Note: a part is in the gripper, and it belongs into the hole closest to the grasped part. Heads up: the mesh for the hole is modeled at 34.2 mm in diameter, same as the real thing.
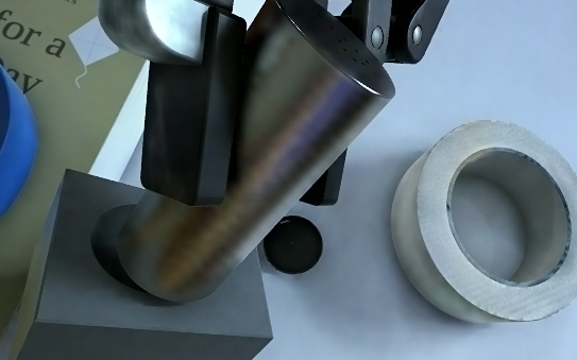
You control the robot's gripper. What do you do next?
Tilt the part's tail end 2.8° left, pivoting on its leading end. Move the part 6.0 mm left and 3.9 mm away from the camera. Then slide it straight in.
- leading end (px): (174, 254)
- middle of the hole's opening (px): (154, 246)
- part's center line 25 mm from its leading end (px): (215, 201)
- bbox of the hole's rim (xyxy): [90, 204, 208, 294]
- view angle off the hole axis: 43.4°
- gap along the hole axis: 5.0 mm
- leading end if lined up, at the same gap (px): (161, 236)
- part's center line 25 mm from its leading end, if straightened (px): (212, 198)
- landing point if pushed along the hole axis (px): (168, 264)
